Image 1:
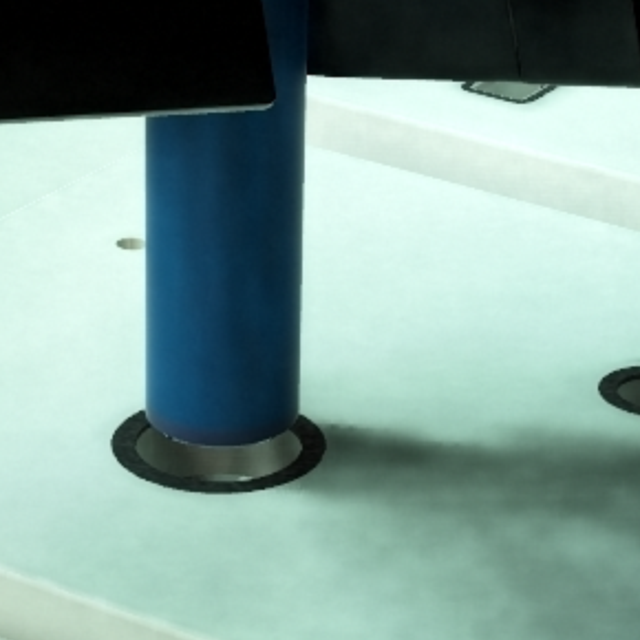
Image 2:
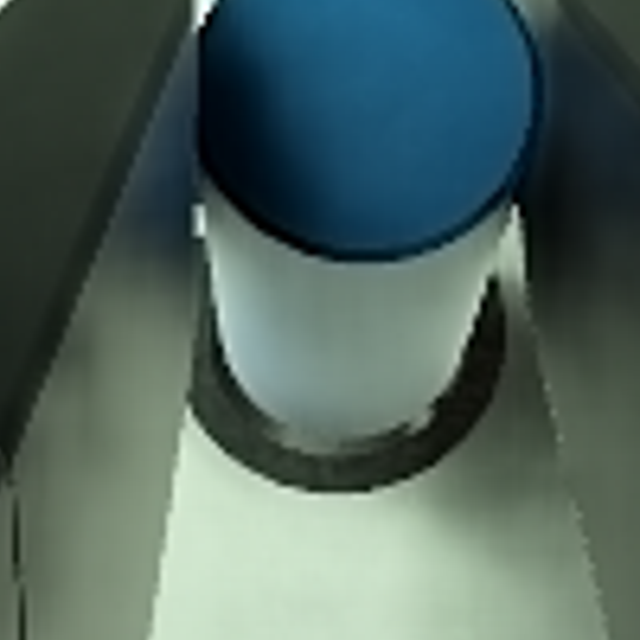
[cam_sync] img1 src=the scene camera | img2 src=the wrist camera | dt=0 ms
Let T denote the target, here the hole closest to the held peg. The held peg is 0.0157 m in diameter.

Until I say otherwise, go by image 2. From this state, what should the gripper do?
It's lined up and straight, so guide it straight in.
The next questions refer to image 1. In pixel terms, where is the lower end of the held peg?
[222, 414]
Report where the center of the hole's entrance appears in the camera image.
[218, 443]
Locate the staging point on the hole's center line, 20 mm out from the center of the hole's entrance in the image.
[221, 265]
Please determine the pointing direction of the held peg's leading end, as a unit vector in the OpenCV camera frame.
[-0.05, 0.91, 0.42]
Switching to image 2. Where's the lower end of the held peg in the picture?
[343, 319]
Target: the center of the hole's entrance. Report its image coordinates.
[337, 328]
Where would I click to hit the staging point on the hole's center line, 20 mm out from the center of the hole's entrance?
[347, 251]
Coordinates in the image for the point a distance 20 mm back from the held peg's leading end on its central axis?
[350, 245]
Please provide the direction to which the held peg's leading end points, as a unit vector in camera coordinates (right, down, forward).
[0.03, 0.45, 0.89]
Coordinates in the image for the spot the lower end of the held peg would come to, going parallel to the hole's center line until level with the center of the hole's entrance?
[341, 331]
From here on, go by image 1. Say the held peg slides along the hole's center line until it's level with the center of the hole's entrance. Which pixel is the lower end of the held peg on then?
[221, 443]
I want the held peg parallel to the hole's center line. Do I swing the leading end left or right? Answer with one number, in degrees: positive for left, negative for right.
0
